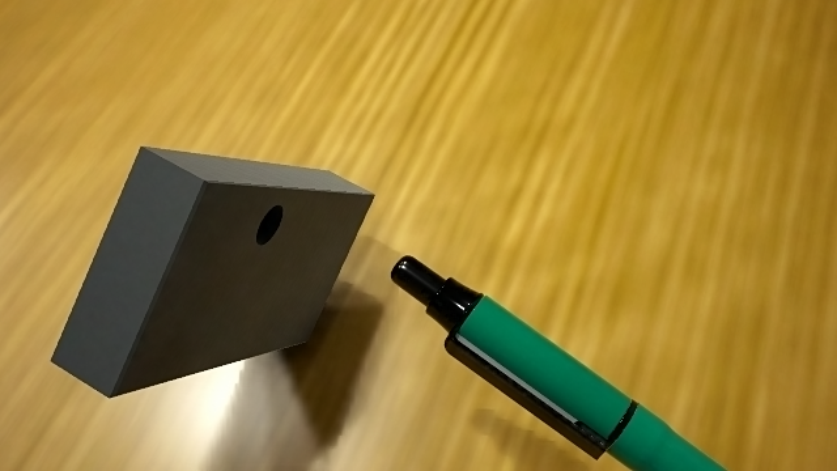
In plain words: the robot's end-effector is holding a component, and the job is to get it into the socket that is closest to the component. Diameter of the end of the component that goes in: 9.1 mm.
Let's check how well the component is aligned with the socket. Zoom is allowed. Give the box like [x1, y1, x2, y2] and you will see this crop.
[190, 70, 580, 460]
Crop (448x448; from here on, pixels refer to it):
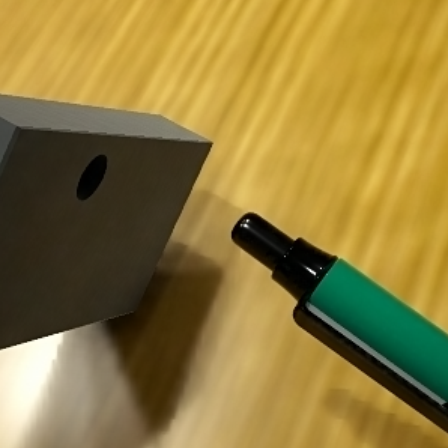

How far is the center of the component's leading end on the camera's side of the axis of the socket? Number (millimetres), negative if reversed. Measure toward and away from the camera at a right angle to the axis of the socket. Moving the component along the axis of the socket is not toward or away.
3.0

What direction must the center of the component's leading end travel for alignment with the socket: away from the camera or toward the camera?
Away

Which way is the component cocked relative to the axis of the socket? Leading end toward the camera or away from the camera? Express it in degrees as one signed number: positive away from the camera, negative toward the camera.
-7

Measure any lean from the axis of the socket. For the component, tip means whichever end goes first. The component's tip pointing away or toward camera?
toward

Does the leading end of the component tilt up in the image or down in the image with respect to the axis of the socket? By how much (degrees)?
Up, 8°

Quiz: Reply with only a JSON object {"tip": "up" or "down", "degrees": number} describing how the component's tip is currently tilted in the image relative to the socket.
{"tip": "up", "degrees": 8}
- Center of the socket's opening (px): (92, 177)
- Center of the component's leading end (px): (237, 223)
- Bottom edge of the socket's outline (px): (79, 200)
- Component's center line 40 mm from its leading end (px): (424, 357)
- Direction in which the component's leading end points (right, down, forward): [-0.81, -0.57, 0.15]
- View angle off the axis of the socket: 67°
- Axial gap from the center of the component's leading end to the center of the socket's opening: 29.8 mm
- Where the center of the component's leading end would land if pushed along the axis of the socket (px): (100, 149)
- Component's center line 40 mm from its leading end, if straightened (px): (439, 330)
